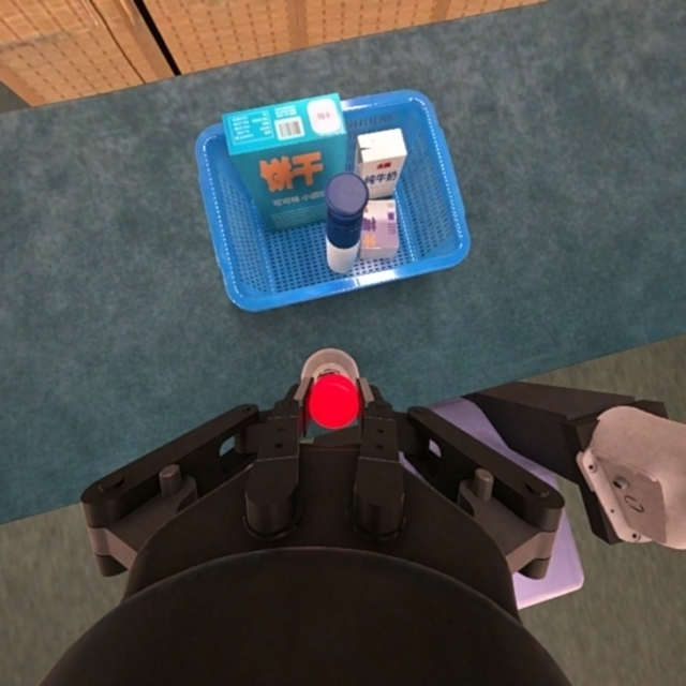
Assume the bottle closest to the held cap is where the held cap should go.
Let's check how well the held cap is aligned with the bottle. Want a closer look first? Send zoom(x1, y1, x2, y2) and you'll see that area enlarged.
zoom(290, 340, 400, 450)
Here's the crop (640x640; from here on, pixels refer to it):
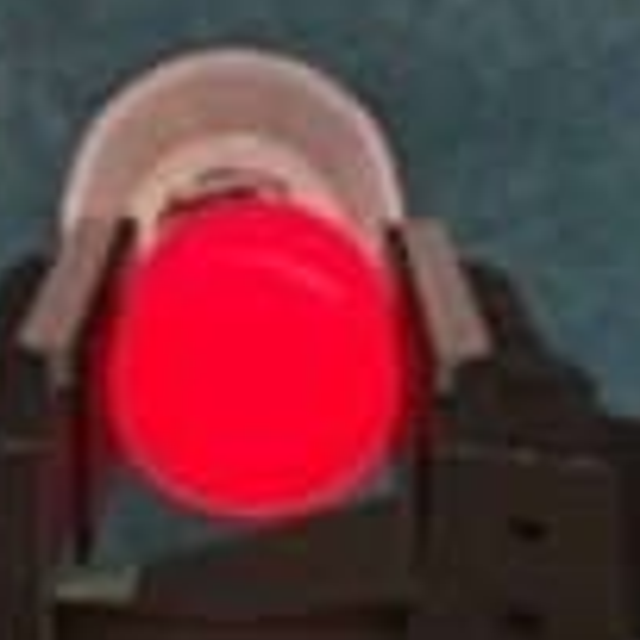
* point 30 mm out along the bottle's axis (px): (230, 293)

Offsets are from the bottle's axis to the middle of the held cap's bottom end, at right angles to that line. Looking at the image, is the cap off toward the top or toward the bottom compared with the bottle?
It's off toward the bottom of the image.
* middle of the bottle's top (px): (233, 261)
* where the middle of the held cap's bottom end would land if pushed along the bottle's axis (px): (255, 278)

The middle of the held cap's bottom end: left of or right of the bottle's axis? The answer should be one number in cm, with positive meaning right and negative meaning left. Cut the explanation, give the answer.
0.29
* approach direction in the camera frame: [-0.04, 0.06, 1.00]
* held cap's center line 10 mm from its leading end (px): (255, 359)
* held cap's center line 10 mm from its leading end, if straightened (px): (257, 330)
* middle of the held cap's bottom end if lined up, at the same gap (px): (230, 294)

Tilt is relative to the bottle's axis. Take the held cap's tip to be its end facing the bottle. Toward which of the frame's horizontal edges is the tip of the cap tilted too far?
Toward the top edge
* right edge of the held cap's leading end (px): (387, 314)

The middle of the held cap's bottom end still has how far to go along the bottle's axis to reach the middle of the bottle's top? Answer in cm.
Can't tell exactly when looking along the axis: probably 1.80 to 3.70 cm. A look from the side would settle it.
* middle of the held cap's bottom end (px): (256, 314)
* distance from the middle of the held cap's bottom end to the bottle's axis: 0.37 cm
